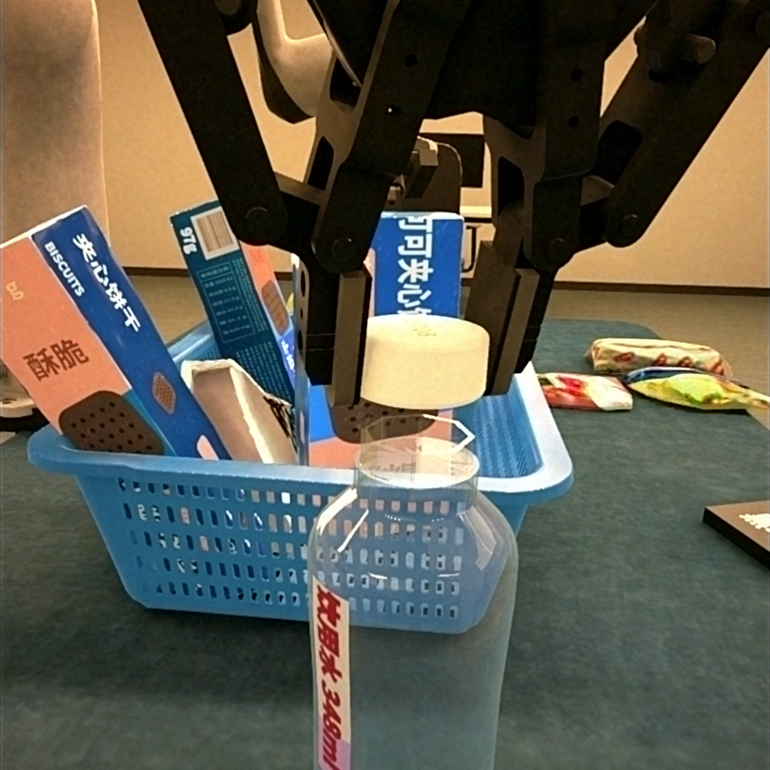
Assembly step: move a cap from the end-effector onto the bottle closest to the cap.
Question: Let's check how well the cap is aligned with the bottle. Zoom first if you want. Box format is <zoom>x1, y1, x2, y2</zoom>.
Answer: <zoom>290, 260, 540, 510</zoom>
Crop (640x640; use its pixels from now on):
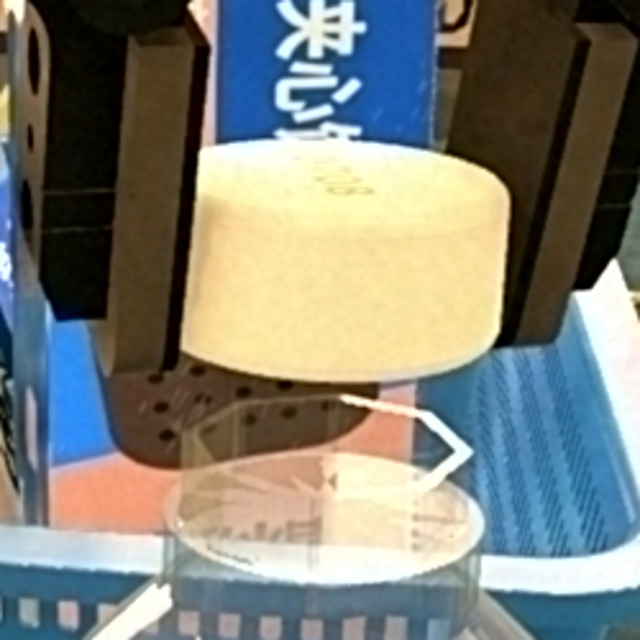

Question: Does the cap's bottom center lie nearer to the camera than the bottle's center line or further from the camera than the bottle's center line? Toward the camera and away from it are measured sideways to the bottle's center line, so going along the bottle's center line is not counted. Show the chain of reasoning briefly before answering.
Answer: Bottom at x=324, y=328, bottle at x=326, y=442
Gap along the axis ≈ 11.9 mm
Pushed straight on, it lands at x=320, y=434
Its miss has a component of 7.9 px further from the camera
Scale that way ≈ 3.43 px/mm
Offset = 7.9 / 3.43 = 2.3 mm
Answer: further

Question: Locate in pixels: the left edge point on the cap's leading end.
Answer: x=153, y=320

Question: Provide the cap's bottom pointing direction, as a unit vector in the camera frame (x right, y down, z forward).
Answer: [-0.03, 0.95, 0.31]

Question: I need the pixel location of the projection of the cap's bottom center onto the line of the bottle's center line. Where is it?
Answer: x=331, y=335
